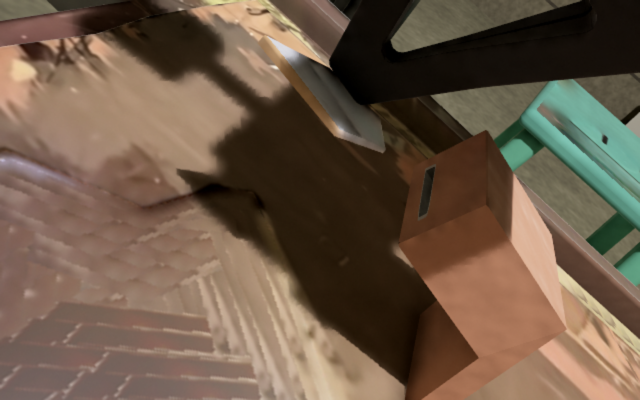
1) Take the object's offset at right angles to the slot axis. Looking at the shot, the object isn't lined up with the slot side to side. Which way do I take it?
Right
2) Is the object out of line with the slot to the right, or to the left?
left
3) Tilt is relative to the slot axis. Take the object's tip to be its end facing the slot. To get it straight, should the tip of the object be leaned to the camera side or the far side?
Lean it 4° to the camera side.
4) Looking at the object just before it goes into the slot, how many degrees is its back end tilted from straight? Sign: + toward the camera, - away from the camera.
+4°
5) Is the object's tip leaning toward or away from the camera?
It's leaning away from the camera.
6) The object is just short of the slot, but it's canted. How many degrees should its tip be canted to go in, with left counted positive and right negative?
+14°
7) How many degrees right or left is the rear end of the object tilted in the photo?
14° left.
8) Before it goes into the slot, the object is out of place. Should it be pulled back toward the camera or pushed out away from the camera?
Pushed out
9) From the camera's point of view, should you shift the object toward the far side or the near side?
The far side
